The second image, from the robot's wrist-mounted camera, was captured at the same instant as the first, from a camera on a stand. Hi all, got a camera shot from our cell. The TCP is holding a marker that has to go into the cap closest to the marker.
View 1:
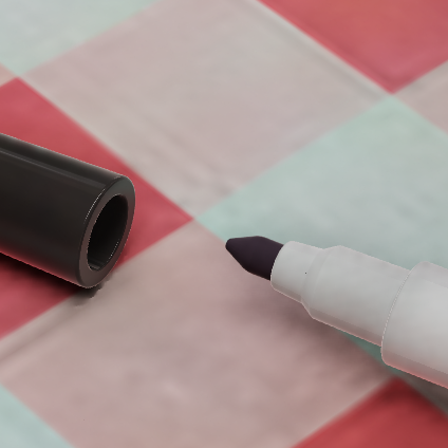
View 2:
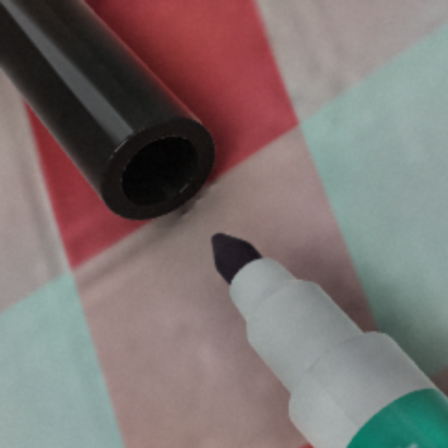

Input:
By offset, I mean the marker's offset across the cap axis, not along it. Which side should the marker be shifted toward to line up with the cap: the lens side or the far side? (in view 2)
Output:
the far side

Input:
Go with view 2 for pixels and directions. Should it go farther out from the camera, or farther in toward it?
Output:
Farther out from the camera, 5 mm.
